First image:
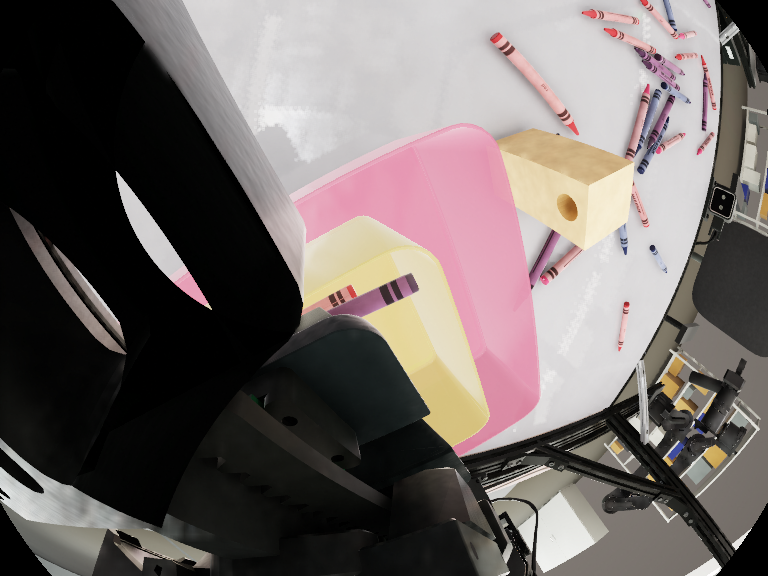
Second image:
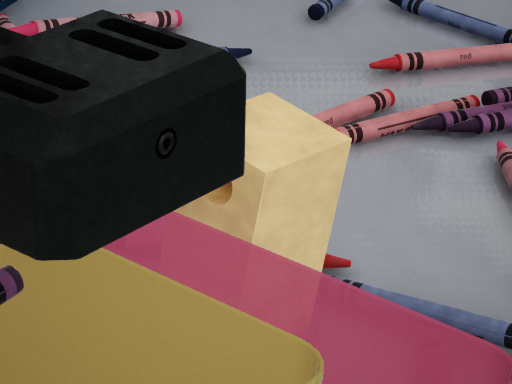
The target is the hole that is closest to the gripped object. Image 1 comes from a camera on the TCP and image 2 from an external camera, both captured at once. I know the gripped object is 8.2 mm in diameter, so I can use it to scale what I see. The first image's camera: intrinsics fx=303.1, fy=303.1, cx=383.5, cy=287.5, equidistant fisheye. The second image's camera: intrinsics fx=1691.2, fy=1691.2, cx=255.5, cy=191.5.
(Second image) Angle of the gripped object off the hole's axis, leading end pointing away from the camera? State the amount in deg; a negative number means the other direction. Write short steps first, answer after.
If it were straight, the gripped object would be seen about 55° from end-on
It's seen about 58° from end-on
Its rear end leans 58 - 55 = 3° farther from the camera, so its leading end points closer to the camera
Final answer: -3

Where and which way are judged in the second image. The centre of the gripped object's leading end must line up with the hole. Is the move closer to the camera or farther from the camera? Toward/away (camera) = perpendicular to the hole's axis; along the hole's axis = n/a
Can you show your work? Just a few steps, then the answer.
The second image: leading end at [14, 277], hole at [215, 182]
The first image: leading end at [415, 281], hole at [567, 207]
Let g be the gap along the axis, d the offset away from the second image's camera, and s the offset downward in the second image
s ≈ 3.7 mm
In the second image it looks 58.5 mm out along the axis: 0.73 g + 0.68 d = 58.5
In the first image it looks -2.1 mm across the axis (down is positive): -1.0 d + 0.01 s = -2.1
Solving: g = 78.1 mm, d = 2.1 mm
Final answer: Closer

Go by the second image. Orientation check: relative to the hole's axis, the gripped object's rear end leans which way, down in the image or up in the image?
Down
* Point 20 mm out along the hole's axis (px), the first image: [536, 223]
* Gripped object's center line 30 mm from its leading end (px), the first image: [347, 312]
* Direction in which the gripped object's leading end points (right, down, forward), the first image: [0.90, -0.42, -0.11]
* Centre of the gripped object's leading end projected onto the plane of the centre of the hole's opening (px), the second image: [215, 196]
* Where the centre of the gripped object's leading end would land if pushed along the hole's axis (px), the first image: [560, 205]

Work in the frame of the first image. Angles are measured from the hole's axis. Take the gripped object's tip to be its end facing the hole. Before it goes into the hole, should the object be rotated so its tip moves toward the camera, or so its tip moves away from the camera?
It should be rotated so its tip moves away from the camera.
